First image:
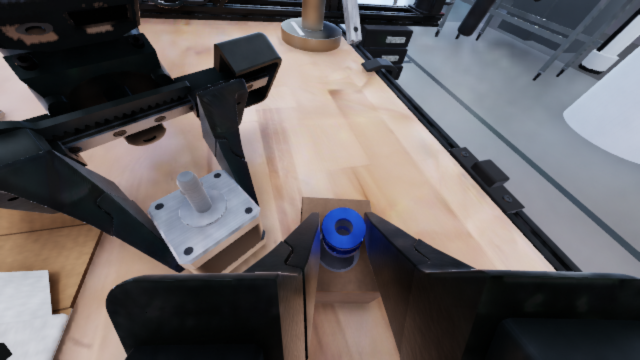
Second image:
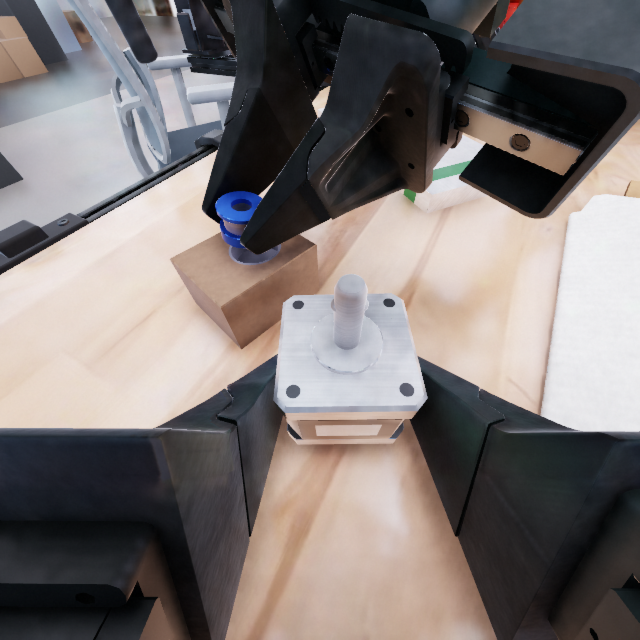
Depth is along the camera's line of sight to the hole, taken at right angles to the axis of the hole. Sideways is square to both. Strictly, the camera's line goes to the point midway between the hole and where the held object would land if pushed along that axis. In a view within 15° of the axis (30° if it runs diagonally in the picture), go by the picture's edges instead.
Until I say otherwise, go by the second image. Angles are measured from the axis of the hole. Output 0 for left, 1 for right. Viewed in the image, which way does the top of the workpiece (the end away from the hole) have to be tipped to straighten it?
0
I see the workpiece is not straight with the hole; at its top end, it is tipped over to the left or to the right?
It is tipped to the right.
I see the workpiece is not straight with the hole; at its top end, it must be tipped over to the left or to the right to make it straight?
It must be tipped to the left.
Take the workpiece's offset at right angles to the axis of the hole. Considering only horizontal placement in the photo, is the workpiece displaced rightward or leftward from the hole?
It's displaced leftward.
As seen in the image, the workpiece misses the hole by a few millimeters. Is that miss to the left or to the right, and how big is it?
To the left, 3 mm
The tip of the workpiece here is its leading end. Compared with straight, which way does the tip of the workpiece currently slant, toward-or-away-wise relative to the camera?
Away from the camera
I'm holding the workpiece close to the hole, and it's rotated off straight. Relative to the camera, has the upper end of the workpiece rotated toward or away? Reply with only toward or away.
toward
